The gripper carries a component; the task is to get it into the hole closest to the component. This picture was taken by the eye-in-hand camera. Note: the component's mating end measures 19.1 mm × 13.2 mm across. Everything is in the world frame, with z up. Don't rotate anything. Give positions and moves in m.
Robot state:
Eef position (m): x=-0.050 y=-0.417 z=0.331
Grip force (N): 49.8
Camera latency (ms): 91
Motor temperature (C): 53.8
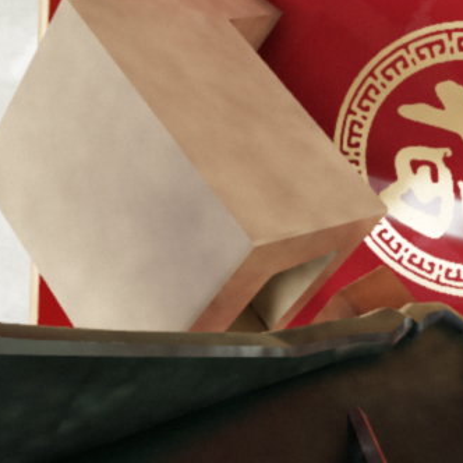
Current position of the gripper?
x=-0.050 y=-0.417 z=0.331
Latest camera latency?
91 ms
